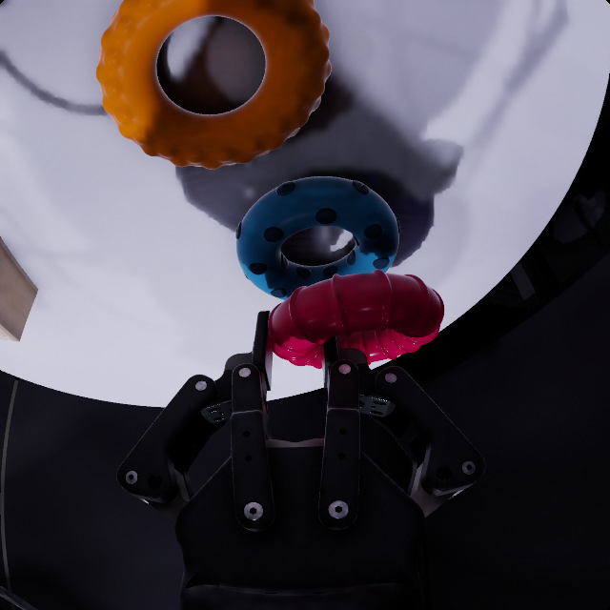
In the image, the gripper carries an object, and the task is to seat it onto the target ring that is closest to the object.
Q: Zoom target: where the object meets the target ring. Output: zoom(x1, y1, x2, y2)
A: zoom(190, 120, 480, 410)
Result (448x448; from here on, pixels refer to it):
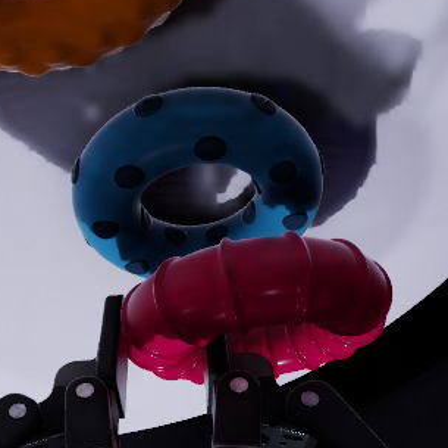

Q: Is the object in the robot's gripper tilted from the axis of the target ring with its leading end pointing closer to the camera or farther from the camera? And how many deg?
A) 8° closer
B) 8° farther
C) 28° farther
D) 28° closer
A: A

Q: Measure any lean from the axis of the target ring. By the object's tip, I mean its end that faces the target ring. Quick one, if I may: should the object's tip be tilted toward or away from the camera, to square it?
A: Away

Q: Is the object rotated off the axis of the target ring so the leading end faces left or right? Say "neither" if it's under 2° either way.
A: neither

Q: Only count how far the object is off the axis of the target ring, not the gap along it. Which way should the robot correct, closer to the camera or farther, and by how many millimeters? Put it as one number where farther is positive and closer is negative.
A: -14 mm

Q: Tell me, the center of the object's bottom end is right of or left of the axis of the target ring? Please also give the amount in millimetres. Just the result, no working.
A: Right, 13 mm

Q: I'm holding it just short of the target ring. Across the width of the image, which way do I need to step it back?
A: To the left.
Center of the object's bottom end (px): (251, 286)
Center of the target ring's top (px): (203, 226)
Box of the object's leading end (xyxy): [140, 227, 359, 324]
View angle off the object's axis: 67°
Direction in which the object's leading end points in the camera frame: [-0.08, -0.91, 0.41]
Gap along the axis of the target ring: 20 mm
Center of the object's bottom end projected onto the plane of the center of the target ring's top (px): (242, 242)
